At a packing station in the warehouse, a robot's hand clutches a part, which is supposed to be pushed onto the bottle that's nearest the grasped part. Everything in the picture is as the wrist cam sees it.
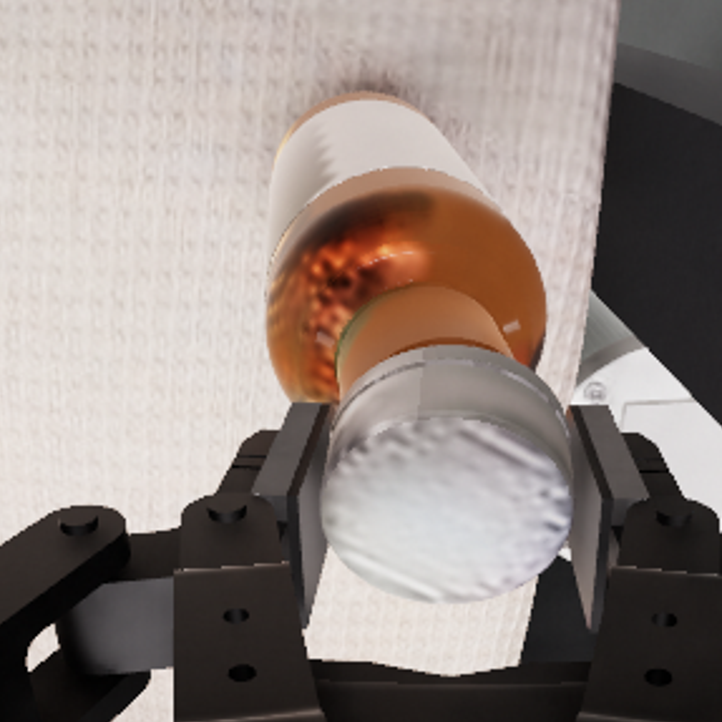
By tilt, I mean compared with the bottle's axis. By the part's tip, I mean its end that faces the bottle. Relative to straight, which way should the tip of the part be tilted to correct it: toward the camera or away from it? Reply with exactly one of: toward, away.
away
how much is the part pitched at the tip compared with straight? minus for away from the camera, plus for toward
+2°
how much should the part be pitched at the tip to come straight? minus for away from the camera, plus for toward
-2°
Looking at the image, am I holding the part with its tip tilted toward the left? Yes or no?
No
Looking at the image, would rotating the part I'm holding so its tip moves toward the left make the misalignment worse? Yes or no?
No
